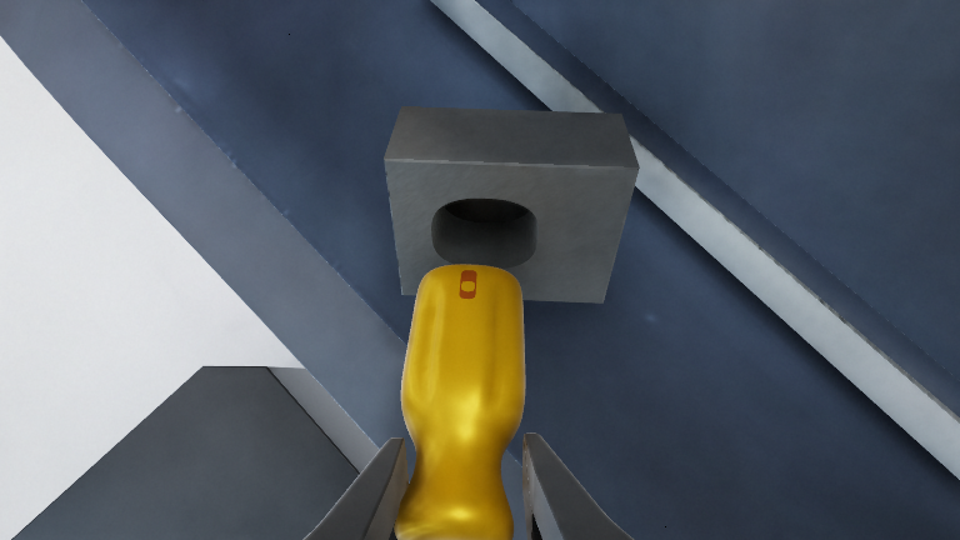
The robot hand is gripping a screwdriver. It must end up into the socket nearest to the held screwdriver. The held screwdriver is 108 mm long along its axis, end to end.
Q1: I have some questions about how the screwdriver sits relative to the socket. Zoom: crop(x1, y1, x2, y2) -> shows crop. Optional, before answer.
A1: crop(220, 60, 700, 540)
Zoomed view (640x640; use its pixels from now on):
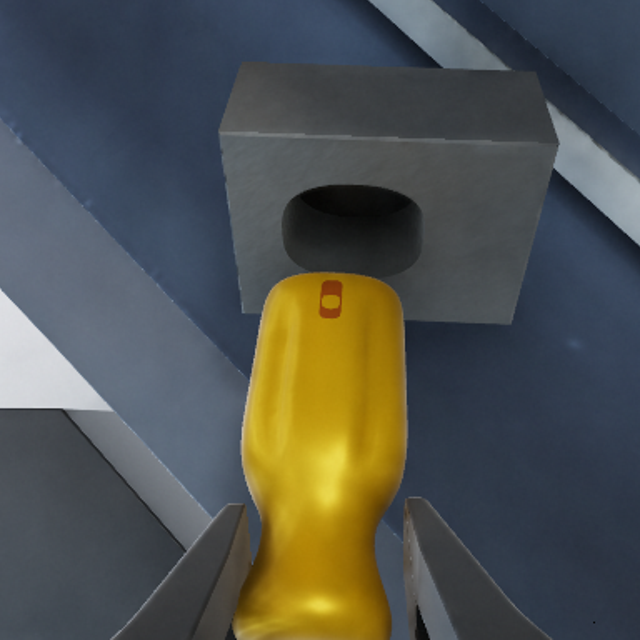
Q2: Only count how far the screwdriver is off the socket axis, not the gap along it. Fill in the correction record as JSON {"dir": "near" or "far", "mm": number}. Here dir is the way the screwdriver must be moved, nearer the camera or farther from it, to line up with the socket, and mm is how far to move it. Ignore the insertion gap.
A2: {"dir": "near", "mm": 9.4}
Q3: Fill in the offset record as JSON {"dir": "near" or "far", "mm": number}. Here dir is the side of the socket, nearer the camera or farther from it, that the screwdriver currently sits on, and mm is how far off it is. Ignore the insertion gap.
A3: {"dir": "far", "mm": 9.4}
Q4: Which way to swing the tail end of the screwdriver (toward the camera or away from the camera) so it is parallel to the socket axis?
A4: toward
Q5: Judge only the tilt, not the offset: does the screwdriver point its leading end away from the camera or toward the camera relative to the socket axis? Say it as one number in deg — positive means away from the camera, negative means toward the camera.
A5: -3.3
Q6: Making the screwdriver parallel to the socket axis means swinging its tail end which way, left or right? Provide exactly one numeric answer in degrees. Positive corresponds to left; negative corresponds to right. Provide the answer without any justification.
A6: 0.3
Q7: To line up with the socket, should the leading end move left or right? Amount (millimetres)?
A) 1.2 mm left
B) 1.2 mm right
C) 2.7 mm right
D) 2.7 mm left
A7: C
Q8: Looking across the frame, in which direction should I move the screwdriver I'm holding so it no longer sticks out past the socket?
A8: To the right.
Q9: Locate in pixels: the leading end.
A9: (334, 303)
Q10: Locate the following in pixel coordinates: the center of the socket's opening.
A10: (352, 234)
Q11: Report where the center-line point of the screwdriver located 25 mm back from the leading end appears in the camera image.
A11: (326, 412)
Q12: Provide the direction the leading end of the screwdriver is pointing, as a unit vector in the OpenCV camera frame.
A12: [0.04, -0.73, 0.68]
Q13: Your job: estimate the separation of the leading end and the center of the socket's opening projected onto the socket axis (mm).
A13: 10.2
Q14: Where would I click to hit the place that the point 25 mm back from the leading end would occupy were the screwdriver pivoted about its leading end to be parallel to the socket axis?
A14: (326, 408)
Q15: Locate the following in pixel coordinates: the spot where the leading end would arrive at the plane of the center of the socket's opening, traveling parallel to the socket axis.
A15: (337, 268)
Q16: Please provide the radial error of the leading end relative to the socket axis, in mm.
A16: 9.7
